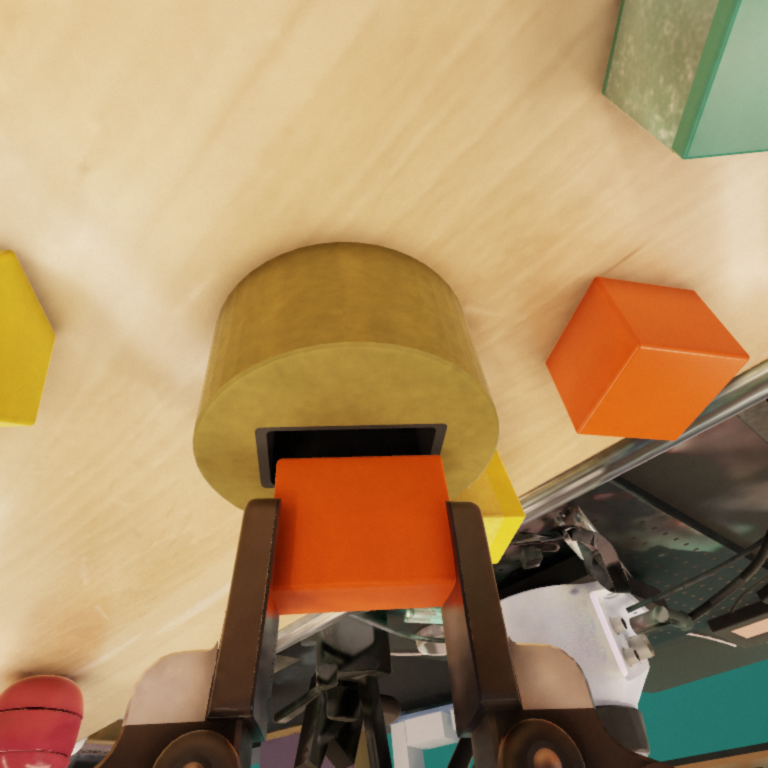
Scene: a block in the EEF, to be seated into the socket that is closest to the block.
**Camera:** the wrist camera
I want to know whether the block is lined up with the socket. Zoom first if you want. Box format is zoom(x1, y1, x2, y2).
zoom(180, 290, 490, 600)
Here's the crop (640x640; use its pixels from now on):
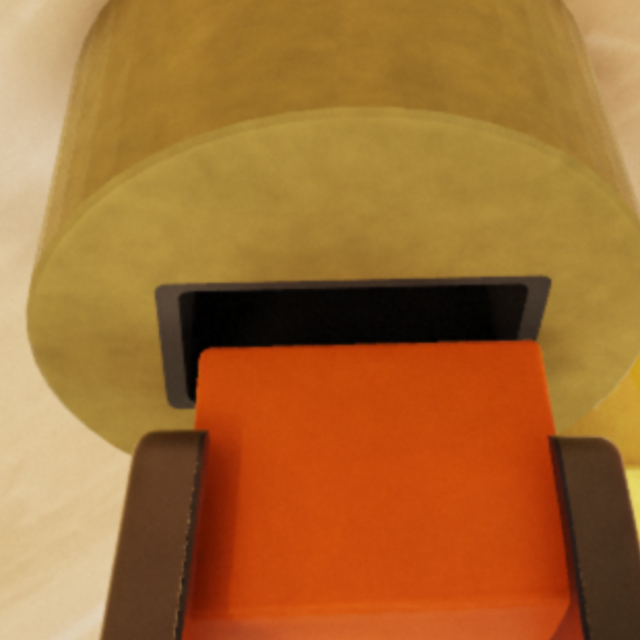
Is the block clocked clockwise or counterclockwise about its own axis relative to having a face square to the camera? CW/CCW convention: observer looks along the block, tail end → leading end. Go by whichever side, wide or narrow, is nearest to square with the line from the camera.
clockwise
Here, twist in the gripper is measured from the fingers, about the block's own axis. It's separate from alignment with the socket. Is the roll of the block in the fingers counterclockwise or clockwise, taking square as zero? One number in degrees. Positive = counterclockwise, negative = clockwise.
2
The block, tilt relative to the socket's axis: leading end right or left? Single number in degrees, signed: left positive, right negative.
-1
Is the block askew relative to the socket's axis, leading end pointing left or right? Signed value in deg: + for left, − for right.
-1
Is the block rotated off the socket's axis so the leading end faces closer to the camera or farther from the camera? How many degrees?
1° farther
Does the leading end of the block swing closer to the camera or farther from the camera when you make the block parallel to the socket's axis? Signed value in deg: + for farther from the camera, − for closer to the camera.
-1
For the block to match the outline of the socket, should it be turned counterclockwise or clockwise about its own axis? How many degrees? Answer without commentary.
1° clockwise
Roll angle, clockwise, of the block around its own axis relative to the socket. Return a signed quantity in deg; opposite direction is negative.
-1
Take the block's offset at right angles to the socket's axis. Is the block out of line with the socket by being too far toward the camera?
No
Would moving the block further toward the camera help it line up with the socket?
Yes
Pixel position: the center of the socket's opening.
(352, 345)
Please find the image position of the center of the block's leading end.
(369, 390)
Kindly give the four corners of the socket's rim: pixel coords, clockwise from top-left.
(174, 291), (530, 283), (504, 391), (188, 402)
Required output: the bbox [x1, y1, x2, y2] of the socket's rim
[174, 283, 530, 402]
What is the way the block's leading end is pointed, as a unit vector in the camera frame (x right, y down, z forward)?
[-0.07, -0.70, 0.71]
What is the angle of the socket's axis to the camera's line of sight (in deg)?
54
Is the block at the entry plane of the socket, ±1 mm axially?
no
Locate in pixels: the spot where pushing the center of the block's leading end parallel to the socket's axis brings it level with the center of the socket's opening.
(366, 355)
